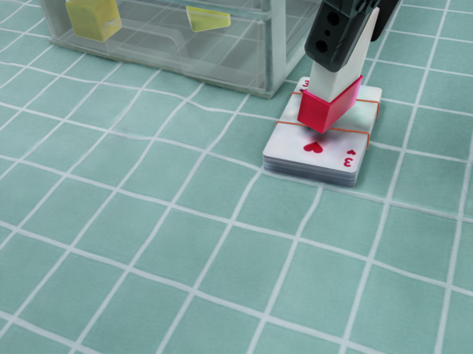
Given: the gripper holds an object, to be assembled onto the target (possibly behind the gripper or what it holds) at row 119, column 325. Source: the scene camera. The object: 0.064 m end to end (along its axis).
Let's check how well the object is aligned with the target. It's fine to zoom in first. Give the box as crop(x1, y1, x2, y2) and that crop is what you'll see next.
crop(210, 0, 420, 210)
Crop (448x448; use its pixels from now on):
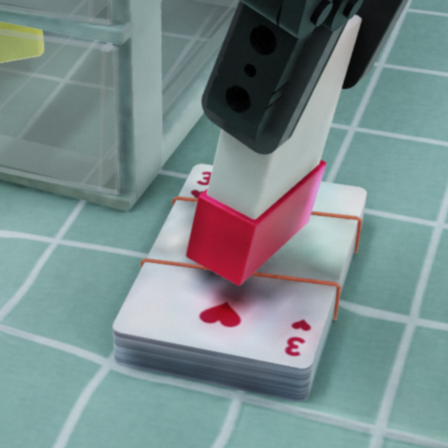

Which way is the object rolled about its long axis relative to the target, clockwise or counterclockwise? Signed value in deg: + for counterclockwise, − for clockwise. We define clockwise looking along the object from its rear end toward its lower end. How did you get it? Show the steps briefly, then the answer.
Across its lower end, its midline runs from (221, 225) to (275, 253)
Matched to the target, that would run from (217, 230) to (278, 248)
So it's rolled about 18° clockwise
Answer: -18

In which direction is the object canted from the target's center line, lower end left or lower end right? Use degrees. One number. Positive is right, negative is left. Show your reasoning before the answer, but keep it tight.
Lower end at (248, 239)
20 mm back along its center line: (263, 181)
If it were straight, that would be at (251, 179)
The difference has a component of 11.9 px right
At about 3.83 px/mm, that's 11.9 / 3.83 = 3.1 mm
Its rear end leans asin(3.1 / 20) = 9° that way, so its lower end points left
Answer: -9

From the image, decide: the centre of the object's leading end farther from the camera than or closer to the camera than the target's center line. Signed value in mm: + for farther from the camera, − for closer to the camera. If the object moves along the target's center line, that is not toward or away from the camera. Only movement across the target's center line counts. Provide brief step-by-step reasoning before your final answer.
Lower end at (248, 239), target at (246, 255)
Gap along the axis ≈ 14.7 mm
Pushed straight on, it lands at (245, 280)
Its miss has a component of 25.3 px closer to the camera
Scale that way ≈ 2.19 px/mm
Offset = 25.3 / 2.19 = 11.6 mm
Answer: -11.6

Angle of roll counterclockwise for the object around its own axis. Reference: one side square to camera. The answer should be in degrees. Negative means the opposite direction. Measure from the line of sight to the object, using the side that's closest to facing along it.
-23

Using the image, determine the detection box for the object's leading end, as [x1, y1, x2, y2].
[184, 195, 309, 287]

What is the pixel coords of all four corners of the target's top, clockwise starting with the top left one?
(191, 161), (371, 188), (315, 371), (106, 330)

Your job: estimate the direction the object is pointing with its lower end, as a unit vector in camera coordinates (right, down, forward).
[-0.08, 0.68, 0.73]

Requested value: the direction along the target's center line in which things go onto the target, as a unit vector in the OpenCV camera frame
[0.07, 0.71, 0.70]

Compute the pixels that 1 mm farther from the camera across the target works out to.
2.1

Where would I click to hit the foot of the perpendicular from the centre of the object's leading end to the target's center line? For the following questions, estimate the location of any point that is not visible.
(248, 214)
